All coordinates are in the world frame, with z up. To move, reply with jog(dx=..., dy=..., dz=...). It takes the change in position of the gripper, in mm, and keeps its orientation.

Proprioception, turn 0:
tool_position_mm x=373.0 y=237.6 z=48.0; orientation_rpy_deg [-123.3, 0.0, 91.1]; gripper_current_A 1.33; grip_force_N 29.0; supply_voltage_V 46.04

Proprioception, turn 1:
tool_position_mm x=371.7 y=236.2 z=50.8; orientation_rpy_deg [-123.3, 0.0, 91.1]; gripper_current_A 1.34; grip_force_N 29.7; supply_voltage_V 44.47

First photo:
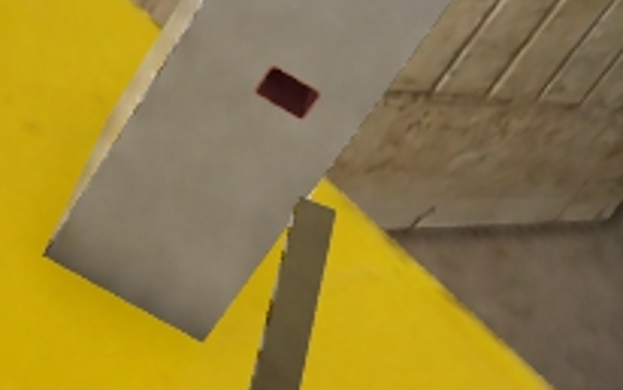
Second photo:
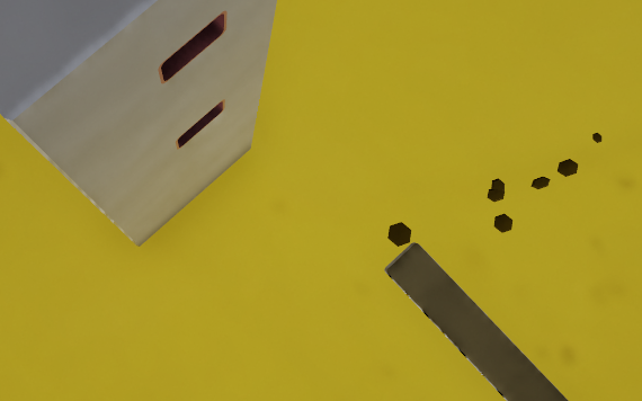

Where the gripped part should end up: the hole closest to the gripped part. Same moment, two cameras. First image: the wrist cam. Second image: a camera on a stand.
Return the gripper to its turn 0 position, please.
jog(dx=1.3, dy=1.4, dz=-2.8)
